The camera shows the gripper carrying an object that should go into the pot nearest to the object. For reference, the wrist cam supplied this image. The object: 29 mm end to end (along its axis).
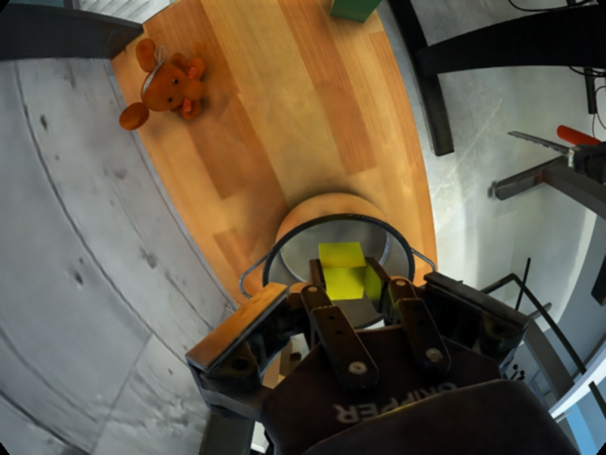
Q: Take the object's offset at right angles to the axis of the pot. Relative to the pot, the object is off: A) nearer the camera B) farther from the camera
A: A
